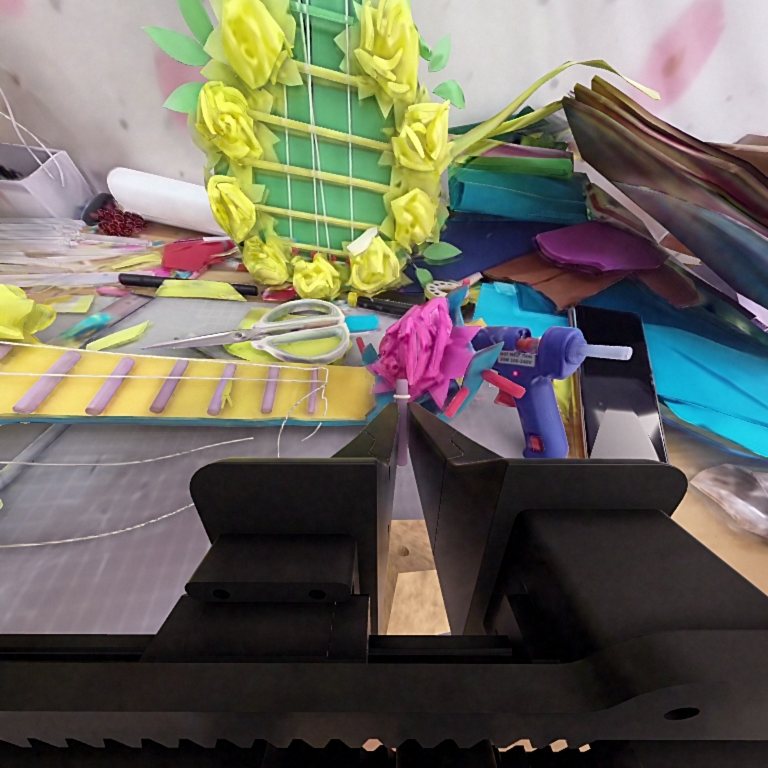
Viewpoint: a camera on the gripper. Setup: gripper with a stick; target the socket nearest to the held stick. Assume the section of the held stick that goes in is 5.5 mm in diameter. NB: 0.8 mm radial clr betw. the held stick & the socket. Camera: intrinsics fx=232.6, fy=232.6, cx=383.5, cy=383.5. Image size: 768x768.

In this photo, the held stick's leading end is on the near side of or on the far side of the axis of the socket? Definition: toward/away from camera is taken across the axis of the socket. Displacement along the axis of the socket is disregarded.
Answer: Far side
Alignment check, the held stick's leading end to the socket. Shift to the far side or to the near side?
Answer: Near side
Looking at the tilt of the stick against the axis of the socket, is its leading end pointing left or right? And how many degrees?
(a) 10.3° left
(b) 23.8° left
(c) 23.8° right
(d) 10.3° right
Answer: d
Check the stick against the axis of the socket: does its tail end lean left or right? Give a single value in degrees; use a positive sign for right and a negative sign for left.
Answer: -10.3
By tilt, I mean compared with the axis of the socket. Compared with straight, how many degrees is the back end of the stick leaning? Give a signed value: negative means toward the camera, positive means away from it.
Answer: -5.0°
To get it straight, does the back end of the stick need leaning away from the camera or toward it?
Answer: Away from the camera
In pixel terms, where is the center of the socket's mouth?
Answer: x=401, y=550
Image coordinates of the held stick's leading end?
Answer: x=401, y=464
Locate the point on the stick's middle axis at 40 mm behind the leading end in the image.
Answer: x=402, y=379
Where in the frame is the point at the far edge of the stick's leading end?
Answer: x=402, y=462
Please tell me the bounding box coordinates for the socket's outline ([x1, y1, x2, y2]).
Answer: [393, 544, 409, 556]
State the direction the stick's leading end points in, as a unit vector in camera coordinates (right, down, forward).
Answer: [0.00, 1.00, 0.02]
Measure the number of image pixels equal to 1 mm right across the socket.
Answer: 2.3
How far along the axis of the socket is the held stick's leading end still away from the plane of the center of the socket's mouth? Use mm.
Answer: 34.8 mm
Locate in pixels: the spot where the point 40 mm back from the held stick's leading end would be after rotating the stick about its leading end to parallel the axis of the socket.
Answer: x=417, y=380
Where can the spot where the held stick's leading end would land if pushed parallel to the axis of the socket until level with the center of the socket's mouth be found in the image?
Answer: x=387, y=538
